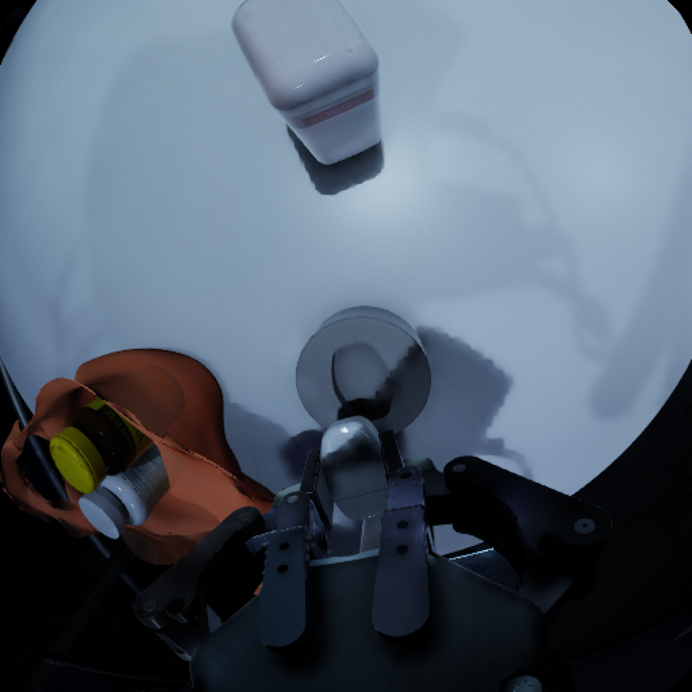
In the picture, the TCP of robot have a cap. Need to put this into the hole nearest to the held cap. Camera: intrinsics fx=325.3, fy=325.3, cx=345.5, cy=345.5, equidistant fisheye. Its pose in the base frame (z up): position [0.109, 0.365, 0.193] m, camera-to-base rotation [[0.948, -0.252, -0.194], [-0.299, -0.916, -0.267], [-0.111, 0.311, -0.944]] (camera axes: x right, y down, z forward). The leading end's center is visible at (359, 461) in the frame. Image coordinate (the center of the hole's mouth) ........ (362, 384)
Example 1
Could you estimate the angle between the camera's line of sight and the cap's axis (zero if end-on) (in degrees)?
15

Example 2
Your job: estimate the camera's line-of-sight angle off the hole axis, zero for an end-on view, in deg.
25

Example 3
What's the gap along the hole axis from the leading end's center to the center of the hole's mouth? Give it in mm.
34.0 mm

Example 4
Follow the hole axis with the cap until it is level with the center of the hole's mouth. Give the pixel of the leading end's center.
(363, 425)

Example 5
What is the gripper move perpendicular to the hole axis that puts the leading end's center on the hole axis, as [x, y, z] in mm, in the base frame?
[6.9, 26.4, 0.0]

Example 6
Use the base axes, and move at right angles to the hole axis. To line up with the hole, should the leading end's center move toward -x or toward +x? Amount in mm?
6.9 mm +x

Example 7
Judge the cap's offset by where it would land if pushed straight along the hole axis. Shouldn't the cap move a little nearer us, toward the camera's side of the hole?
Yes

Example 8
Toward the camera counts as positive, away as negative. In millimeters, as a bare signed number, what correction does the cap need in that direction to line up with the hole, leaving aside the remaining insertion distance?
27.0

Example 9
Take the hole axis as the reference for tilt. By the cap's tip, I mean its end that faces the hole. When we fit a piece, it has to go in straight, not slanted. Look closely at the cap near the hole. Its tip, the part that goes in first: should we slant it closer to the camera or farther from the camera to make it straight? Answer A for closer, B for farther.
A

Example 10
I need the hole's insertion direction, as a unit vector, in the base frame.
[0.00, 0.00, -1.00]

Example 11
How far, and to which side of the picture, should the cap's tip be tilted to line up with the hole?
3° to the left

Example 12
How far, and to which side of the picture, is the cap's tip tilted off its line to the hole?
3° to the right

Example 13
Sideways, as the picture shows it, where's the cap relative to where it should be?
Too far right

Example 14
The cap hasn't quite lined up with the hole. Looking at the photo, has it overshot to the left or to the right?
It has overshot to the right.

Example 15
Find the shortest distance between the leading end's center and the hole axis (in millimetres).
27.3
